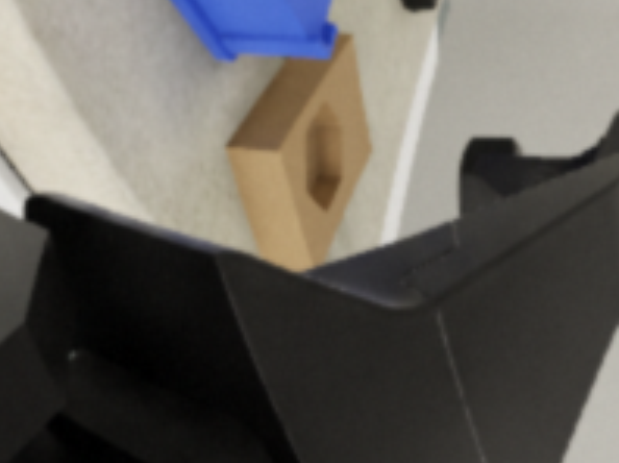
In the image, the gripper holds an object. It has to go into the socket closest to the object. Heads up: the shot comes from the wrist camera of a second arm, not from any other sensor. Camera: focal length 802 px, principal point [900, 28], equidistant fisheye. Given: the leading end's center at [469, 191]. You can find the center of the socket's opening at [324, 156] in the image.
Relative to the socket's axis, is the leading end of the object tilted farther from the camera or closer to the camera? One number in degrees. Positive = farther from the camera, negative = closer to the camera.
+1
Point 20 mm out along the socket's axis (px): [355, 159]
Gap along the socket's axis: 92.9 mm
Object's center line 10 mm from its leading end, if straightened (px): [486, 192]
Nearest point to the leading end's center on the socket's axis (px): [472, 167]
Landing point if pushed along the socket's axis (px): [319, 180]
